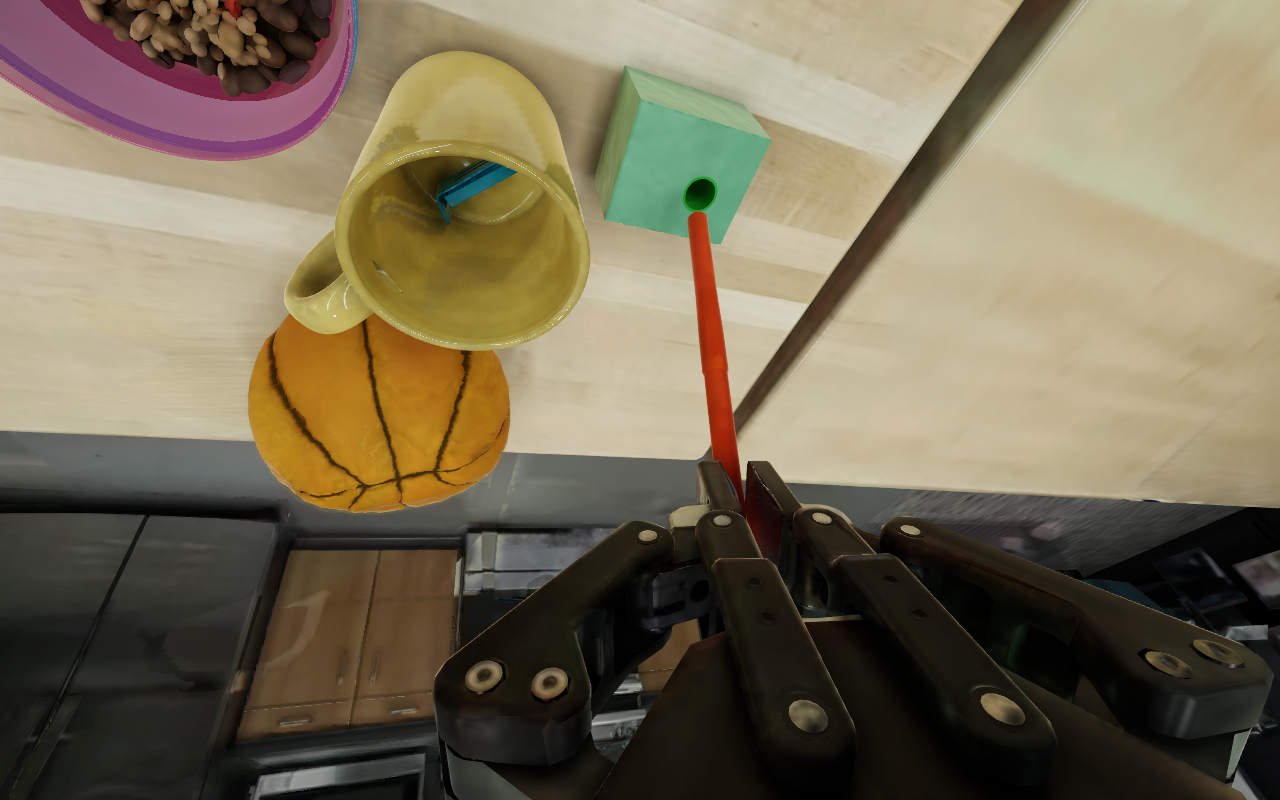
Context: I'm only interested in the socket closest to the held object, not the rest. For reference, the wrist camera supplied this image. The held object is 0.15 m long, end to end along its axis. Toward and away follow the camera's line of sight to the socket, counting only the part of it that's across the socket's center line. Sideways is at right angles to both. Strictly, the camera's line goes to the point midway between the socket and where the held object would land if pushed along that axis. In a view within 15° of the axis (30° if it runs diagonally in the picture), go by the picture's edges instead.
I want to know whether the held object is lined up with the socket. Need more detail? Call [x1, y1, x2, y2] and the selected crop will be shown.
[620, 150, 750, 280]
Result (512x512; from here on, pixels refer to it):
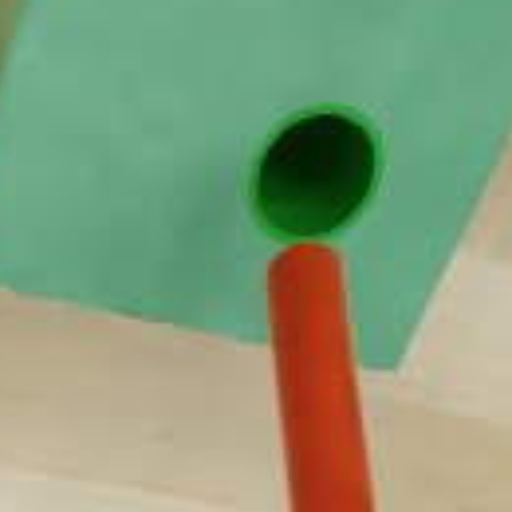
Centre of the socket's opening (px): (315, 176)
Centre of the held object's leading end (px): (303, 276)
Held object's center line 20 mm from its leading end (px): (318, 401)
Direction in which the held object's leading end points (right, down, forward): [-0.03, -0.87, 0.50]
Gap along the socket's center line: 20 mm
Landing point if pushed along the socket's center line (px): (262, 189)
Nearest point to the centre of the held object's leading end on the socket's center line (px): (359, 263)
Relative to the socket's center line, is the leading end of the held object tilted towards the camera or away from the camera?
Towards
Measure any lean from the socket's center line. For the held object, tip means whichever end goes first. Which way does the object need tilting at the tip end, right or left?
Left
